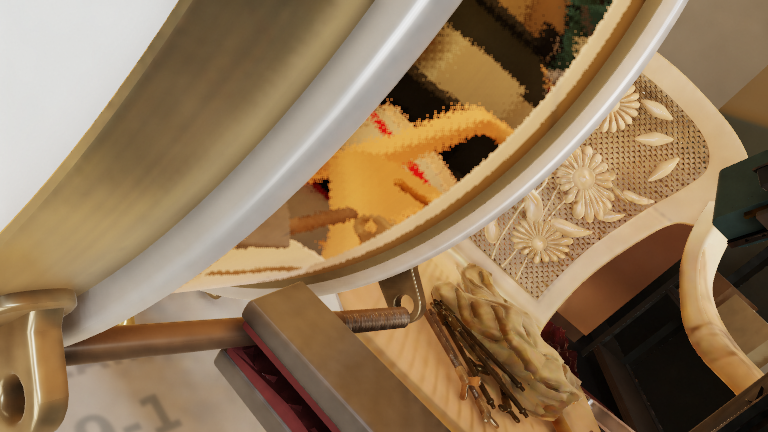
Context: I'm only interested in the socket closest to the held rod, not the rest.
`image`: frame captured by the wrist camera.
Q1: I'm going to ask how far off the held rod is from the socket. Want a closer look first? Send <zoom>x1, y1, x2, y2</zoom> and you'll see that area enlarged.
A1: <zoom>330, 240, 480, 390</zoom>
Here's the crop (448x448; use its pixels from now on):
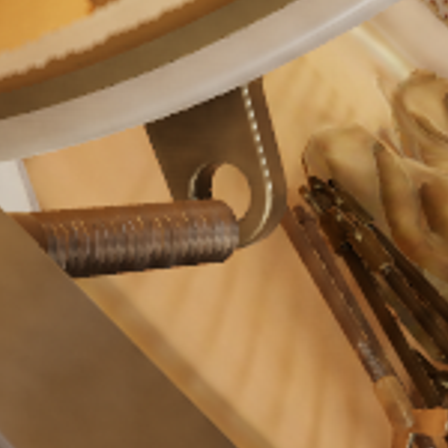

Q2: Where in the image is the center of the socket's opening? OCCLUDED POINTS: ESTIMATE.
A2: x=221, y=194

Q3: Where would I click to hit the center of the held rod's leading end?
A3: x=220, y=230

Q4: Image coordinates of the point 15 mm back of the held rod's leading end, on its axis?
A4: x=112, y=239

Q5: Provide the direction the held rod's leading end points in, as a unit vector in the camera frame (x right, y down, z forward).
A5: [0.70, 0.08, 0.71]

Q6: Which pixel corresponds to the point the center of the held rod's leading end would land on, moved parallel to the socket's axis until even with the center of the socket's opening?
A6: x=272, y=216

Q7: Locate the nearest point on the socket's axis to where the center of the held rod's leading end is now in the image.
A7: x=166, y=207

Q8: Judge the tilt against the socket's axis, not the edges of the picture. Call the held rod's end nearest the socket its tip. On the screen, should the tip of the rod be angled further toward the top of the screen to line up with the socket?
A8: Yes

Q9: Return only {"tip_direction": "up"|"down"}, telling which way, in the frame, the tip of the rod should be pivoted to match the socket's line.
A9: {"tip_direction": "up"}

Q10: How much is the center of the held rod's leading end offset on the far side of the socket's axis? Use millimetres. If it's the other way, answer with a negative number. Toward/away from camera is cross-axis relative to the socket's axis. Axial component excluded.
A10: -5.4

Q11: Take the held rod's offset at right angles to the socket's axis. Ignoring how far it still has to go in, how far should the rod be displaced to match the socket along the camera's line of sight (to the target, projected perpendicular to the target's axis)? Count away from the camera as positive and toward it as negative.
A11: +5.4 mm

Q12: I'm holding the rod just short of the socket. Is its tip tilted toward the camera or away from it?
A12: Toward the camera.

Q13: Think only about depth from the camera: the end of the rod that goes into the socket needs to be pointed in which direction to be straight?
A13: Away from the camera
